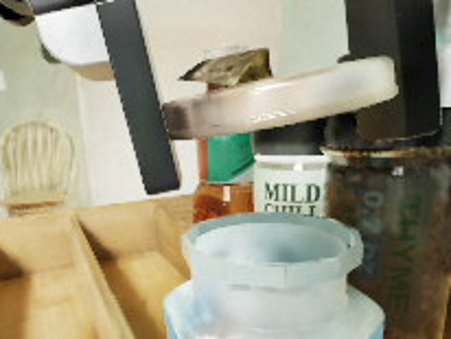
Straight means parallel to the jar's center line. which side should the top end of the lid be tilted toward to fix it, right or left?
right

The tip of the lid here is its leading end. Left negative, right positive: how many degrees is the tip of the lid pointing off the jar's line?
8.2°

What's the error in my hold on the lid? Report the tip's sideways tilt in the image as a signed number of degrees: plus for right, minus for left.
8.2°

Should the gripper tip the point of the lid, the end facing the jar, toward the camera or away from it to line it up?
Toward the camera
